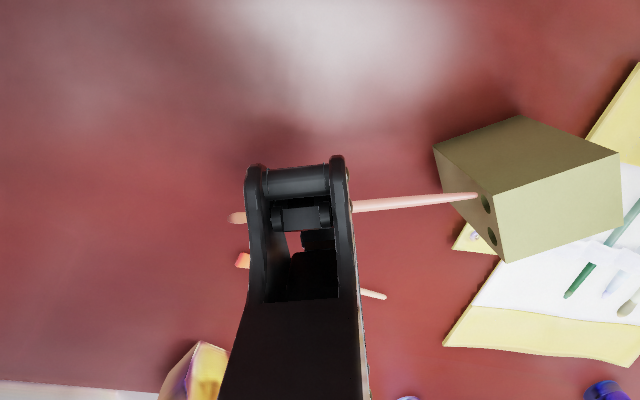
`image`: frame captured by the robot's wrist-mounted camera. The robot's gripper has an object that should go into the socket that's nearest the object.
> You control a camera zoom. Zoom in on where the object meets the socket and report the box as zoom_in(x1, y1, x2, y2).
zoom_in(400, 140, 510, 250)
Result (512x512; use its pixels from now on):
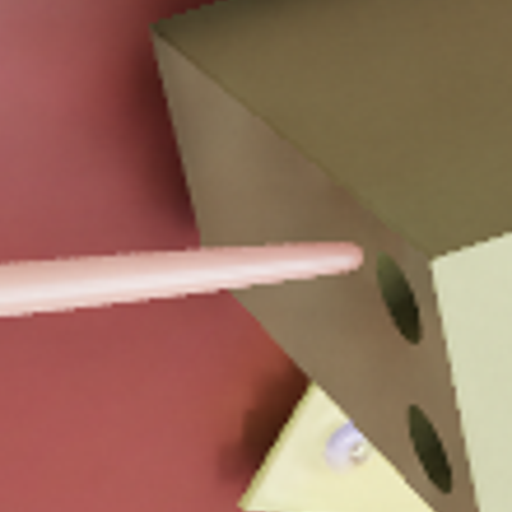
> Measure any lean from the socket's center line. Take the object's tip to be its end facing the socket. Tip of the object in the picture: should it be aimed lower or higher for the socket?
higher
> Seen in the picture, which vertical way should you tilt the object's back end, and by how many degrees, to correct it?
Down, 14°
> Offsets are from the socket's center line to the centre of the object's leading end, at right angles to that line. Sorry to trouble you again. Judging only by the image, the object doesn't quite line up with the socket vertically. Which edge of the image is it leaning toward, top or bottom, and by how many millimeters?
Top, 4.8 mm
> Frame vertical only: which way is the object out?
Toward the top
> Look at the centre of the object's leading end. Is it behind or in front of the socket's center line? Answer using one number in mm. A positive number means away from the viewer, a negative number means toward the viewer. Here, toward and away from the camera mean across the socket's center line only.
1.6
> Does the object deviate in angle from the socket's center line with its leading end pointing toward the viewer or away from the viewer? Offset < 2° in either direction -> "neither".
neither
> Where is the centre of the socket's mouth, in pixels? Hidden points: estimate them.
(398, 298)
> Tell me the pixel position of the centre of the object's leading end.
(358, 255)
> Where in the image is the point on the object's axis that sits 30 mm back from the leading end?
(24, 288)
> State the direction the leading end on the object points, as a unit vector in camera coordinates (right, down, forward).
[0.99, -0.10, -0.09]
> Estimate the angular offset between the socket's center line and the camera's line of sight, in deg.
73°
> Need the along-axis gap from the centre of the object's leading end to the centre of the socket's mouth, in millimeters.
1.4 mm
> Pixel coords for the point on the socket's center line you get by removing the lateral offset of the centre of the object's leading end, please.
(383, 303)
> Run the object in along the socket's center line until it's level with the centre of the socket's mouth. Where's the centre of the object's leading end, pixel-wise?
(373, 249)
